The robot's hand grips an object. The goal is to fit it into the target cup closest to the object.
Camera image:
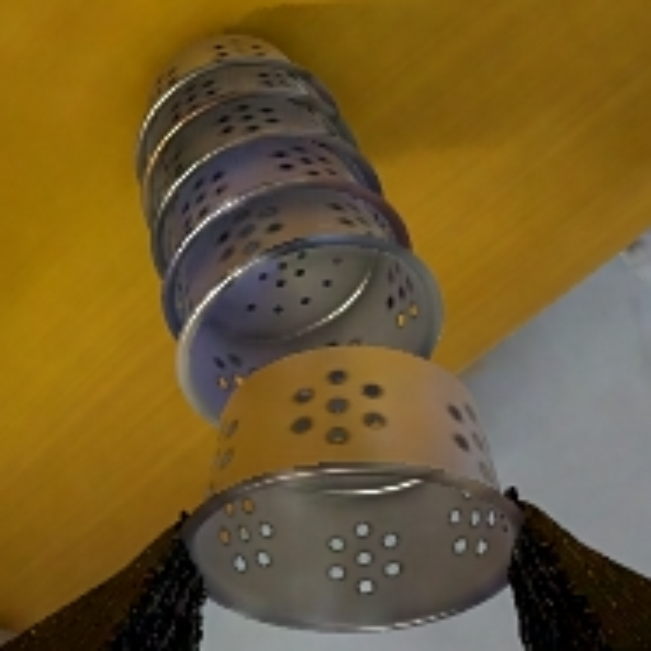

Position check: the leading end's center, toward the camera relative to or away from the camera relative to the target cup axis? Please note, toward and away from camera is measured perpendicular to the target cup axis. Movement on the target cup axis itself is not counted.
toward

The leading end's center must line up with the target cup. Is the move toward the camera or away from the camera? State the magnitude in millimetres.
away, 10.3 mm

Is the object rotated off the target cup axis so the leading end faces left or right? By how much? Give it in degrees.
right, 16 degrees
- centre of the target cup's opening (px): (314, 348)
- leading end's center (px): (350, 426)
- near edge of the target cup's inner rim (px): (280, 258)
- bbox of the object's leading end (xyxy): [222, 341, 478, 493]
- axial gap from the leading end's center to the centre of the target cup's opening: 36.2 mm
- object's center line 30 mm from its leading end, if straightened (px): (392, 530)
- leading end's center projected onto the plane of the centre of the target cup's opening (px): (309, 321)
